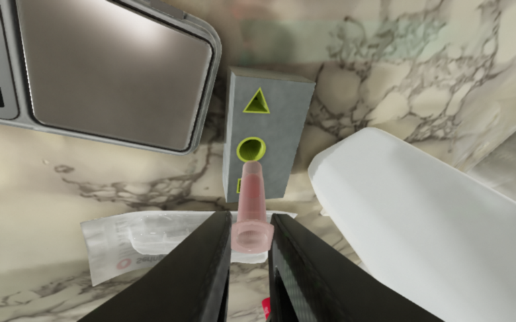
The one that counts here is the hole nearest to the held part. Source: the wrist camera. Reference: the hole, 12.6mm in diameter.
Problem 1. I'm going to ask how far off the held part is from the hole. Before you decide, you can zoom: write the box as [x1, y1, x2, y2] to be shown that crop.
[150, 100, 320, 270]
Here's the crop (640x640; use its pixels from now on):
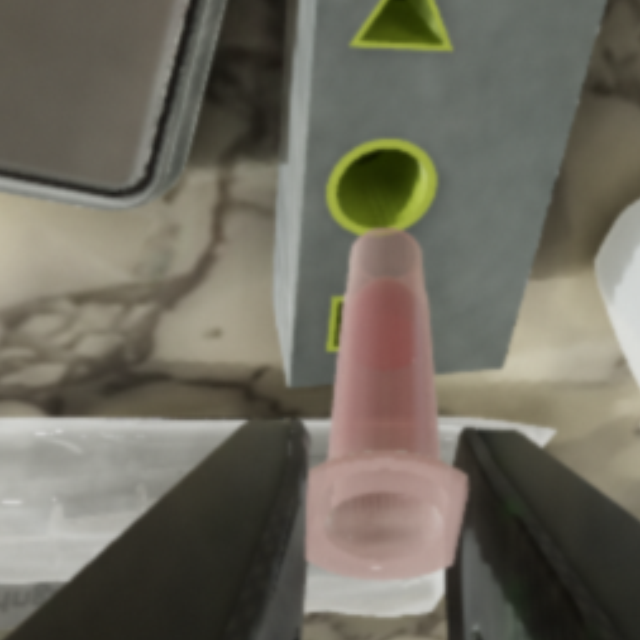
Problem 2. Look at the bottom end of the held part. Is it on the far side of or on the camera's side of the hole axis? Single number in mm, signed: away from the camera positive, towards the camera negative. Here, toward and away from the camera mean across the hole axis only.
-5.1
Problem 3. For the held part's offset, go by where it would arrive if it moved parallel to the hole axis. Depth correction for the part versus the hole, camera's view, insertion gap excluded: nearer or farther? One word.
farther
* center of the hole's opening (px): (382, 189)
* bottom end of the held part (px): (386, 256)
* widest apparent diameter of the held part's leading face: 72 px
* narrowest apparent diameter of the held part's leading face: 56 px
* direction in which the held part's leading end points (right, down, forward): [-0.02, -0.58, 0.81]
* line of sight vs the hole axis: 34°
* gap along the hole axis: 19.9 mm
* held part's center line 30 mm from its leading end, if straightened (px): (476, 482)
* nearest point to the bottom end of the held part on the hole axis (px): (422, 278)
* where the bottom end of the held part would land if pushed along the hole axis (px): (350, 168)
